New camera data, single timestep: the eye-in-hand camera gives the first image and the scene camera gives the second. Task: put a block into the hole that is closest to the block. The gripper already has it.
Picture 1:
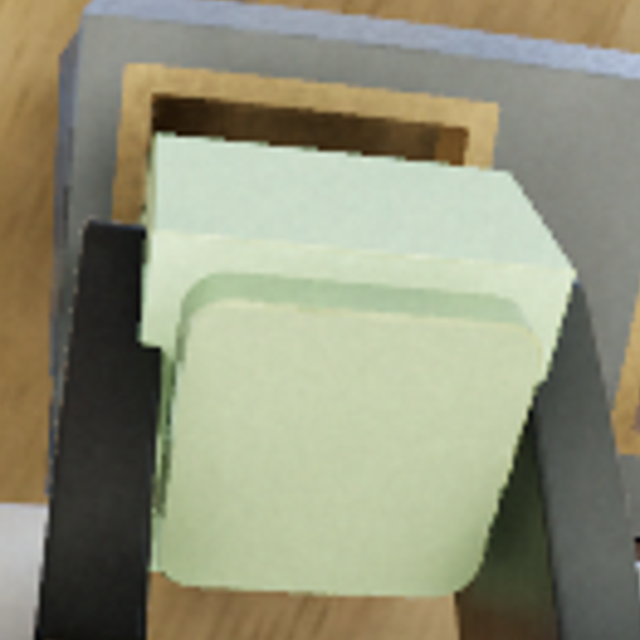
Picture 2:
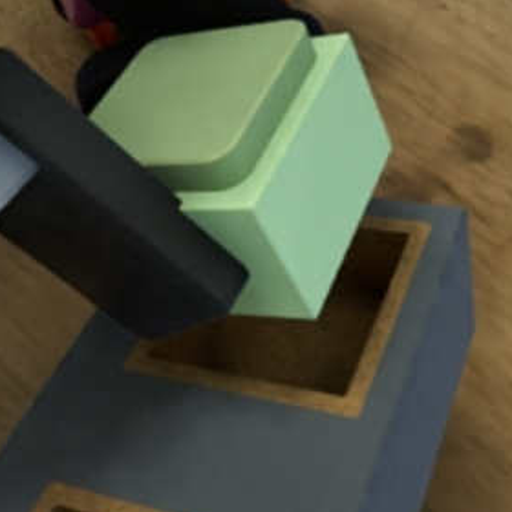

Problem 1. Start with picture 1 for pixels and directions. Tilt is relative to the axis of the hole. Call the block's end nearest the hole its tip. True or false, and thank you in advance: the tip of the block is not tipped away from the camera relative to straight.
True
